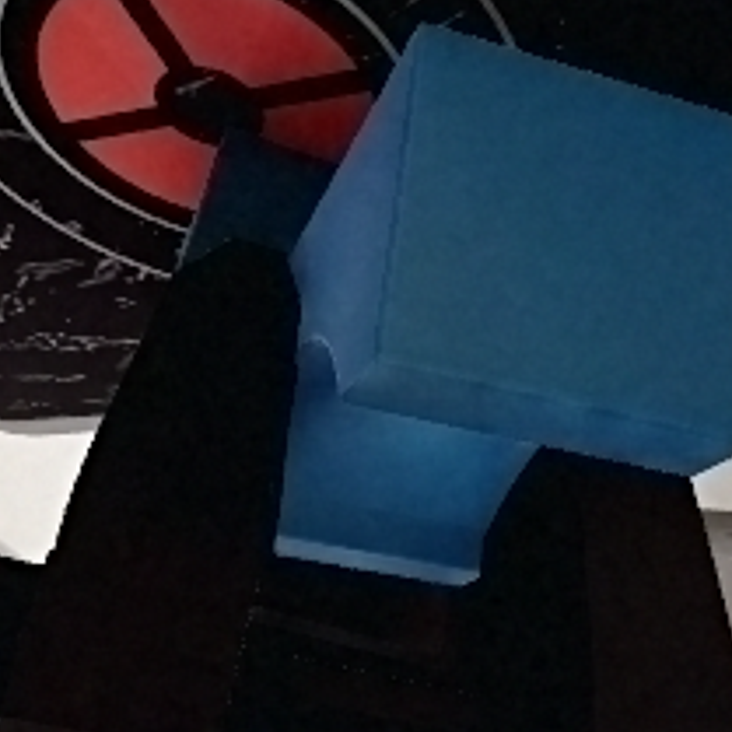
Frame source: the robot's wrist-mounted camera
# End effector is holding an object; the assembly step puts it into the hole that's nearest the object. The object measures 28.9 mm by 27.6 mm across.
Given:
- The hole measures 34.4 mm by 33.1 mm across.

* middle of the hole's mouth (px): [328, 485]
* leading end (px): [356, 449]
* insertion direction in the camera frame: [-0.36, 0.51, 0.78]
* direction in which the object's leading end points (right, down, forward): [-0.33, 0.38, 0.86]
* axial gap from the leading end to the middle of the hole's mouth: 7.4 mm
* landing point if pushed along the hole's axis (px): [338, 473]

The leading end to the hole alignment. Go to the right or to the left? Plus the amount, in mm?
left, 1.2 mm

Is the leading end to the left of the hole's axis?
no

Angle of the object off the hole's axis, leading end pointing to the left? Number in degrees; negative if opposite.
-1.5

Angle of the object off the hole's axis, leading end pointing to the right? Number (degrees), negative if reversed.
1.5

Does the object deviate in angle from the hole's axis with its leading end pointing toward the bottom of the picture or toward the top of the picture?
up

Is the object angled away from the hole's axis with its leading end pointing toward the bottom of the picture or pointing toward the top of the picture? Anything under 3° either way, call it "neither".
up

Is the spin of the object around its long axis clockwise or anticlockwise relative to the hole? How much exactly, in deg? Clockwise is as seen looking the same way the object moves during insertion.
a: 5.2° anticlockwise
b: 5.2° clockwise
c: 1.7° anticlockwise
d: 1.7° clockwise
a

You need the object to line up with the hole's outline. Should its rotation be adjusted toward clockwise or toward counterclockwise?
It should be adjusted toward clockwise.

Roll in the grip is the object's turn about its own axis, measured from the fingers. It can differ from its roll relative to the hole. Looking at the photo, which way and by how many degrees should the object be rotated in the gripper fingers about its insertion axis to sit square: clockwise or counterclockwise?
clockwise, 3.2°

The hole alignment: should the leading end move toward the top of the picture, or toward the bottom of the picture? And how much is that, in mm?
down, 1.7 mm
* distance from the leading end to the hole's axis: 2.1 mm
